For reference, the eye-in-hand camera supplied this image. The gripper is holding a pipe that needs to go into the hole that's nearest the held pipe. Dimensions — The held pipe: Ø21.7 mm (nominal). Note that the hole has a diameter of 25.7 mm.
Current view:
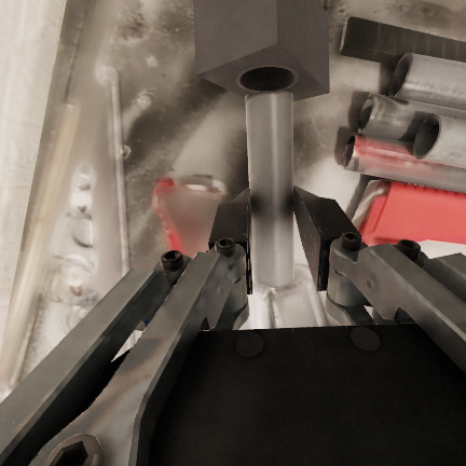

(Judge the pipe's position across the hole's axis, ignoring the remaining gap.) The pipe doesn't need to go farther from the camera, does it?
Yes, it does.
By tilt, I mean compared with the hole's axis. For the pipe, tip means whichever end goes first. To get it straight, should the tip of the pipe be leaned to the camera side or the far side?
Lean it 11° to the far side.
